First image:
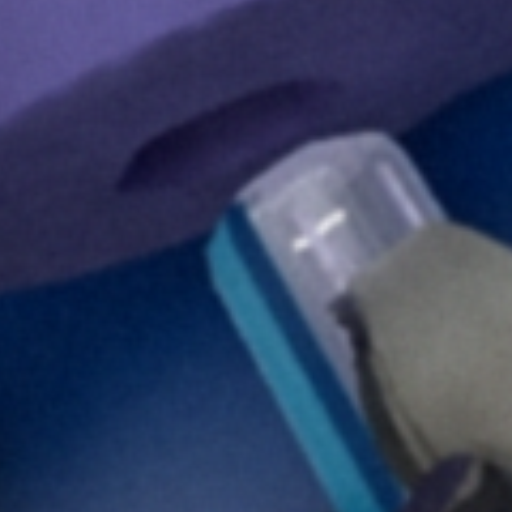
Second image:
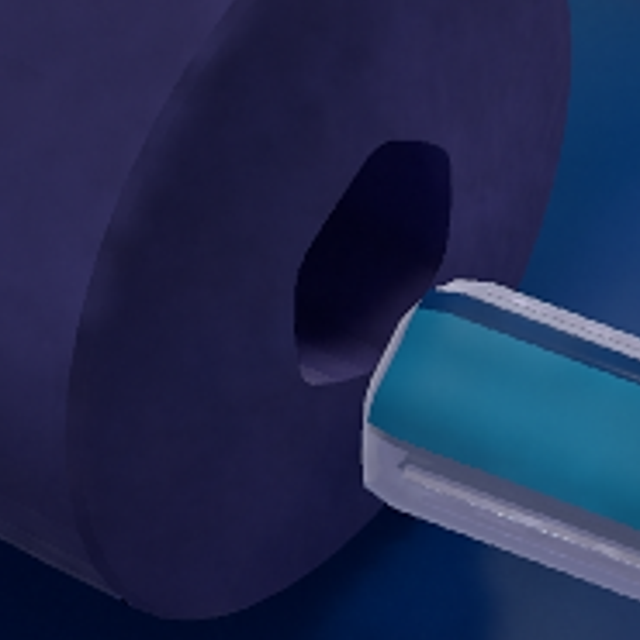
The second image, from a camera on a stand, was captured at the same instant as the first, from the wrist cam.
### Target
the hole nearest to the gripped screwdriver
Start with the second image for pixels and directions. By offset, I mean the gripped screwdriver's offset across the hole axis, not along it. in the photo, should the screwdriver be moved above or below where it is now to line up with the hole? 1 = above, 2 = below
1
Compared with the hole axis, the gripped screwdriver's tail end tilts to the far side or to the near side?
far side
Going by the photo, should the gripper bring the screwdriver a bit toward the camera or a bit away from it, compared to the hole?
A bit toward the camera, 5.4 mm.
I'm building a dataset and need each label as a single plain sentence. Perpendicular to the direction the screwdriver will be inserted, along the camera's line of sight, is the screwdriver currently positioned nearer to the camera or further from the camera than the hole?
It is positioned further from the camera.
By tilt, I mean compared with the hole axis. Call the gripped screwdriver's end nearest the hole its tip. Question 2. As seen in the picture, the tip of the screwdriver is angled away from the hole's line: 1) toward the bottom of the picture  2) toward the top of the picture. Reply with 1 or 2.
1
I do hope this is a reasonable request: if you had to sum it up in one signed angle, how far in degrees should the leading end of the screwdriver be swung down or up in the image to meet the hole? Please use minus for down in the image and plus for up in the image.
+4°
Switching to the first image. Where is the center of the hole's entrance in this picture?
x=231, y=136
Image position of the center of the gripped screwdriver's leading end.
x=287, y=176
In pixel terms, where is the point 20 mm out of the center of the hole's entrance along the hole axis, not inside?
x=306, y=329
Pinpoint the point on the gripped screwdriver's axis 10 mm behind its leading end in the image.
x=335, y=258
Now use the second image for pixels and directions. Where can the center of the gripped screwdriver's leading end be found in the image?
x=395, y=375
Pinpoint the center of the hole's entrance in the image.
x=378, y=263
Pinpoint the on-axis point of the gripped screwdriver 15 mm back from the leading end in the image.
x=545, y=431
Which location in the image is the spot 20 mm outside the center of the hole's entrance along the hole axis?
x=574, y=351
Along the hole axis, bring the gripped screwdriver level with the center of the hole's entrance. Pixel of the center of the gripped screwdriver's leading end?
x=361, y=359
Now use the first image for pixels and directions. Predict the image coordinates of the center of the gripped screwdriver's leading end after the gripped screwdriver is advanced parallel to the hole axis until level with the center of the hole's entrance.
x=274, y=143
